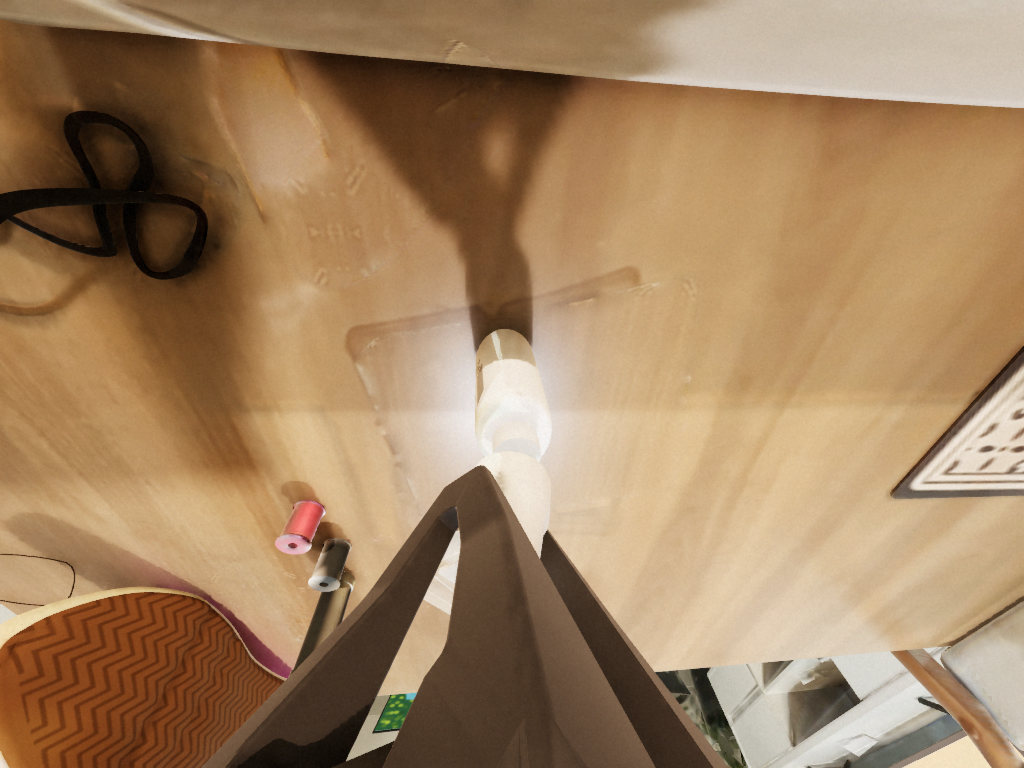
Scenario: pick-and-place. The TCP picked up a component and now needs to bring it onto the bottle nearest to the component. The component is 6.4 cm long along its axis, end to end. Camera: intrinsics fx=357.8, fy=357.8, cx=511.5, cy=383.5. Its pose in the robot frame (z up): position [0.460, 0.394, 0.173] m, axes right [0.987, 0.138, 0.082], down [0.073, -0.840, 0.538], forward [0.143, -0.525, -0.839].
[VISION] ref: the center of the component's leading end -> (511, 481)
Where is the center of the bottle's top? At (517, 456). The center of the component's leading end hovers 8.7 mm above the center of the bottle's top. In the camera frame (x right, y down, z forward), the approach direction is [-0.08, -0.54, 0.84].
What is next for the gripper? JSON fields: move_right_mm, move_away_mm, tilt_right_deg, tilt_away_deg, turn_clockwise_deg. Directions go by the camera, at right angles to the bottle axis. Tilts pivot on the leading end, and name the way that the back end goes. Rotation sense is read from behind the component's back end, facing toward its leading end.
{"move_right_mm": 2.7, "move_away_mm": -1.5, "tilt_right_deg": 10, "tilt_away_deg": 5, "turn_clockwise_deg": 0}
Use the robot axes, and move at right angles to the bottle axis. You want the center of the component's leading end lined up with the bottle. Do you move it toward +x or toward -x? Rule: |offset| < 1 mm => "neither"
+x
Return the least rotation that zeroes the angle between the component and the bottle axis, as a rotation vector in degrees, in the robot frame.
[2, 11, 0]
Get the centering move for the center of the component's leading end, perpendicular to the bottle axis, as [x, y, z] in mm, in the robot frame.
[2.3, 2.1, 0.0]
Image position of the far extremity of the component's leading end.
(514, 509)
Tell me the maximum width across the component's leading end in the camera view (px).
79
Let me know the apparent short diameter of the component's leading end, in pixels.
58
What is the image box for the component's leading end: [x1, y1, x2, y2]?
[472, 450, 550, 509]
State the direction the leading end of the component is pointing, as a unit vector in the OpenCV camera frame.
[0.10, -0.48, 0.87]
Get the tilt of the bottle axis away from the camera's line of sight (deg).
44
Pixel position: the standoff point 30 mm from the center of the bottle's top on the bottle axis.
(528, 541)
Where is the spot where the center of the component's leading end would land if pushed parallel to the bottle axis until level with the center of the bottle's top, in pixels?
(509, 460)
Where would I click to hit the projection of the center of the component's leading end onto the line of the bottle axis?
(519, 476)
